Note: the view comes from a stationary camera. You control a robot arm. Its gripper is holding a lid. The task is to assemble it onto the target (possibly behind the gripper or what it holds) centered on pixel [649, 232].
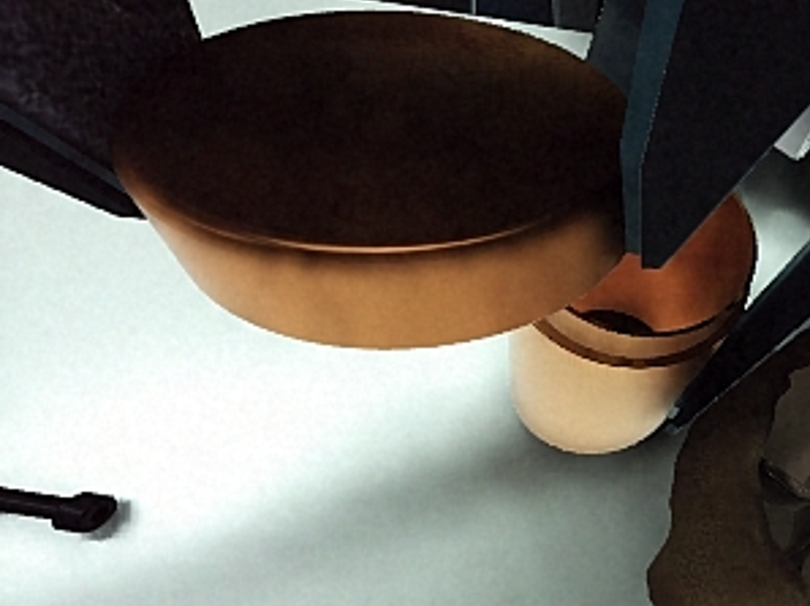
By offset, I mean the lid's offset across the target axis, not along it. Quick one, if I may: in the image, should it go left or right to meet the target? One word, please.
right
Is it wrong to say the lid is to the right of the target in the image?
Yes
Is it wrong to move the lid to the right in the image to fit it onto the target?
No
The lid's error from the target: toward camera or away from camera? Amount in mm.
Toward camera, 9.0 mm.
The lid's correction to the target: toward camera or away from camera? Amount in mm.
Away from camera, 9.0 mm.
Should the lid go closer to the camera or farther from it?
Farther
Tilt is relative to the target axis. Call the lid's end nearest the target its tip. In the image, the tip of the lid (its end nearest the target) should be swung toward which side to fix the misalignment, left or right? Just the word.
left
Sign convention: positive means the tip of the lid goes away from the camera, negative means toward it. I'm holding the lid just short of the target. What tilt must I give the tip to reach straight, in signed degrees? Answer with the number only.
14
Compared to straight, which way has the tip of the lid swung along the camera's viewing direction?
Toward the camera
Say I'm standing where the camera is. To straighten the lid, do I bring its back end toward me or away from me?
Toward
